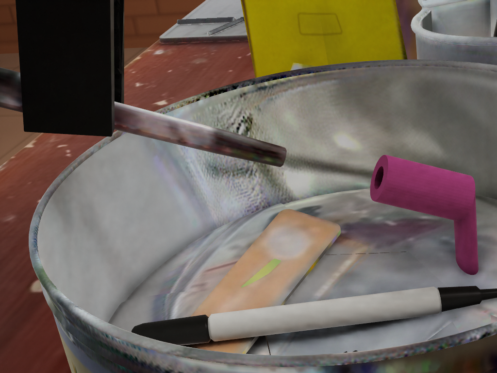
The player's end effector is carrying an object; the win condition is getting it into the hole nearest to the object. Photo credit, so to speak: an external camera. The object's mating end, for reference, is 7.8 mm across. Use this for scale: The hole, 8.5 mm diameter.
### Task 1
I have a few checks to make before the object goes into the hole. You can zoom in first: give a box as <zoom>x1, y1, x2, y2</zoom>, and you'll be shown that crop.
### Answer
<zoom>180, 20, 460, 300</zoom>
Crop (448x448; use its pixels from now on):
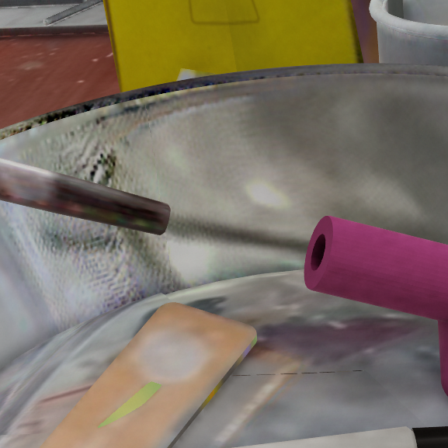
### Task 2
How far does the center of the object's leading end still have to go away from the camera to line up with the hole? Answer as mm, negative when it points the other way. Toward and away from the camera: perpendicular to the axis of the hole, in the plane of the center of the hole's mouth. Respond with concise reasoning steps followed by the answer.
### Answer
Leading end at (166, 220), hole at (318, 252)
Gap along the axis ≈ 34.4 mm
Pushed straight in, it lands at (313, 255)
Its miss has a component of 3.3 px away from the camera
Scale that way ≈ 1.38 px/mm
Offset = 3.3 / 1.38 = 2.4 mm
Answer: -2.4
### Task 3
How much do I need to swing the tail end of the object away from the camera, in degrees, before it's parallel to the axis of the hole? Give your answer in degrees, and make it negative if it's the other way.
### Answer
-3
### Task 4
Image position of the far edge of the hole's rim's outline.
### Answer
(312, 251)
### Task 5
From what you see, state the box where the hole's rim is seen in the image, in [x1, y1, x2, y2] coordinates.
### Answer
[310, 234, 325, 270]
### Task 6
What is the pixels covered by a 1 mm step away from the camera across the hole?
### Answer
1.4
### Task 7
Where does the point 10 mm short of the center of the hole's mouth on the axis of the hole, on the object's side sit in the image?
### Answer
(275, 242)
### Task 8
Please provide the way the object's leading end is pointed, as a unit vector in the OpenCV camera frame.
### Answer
[0.97, 0.23, 0.11]
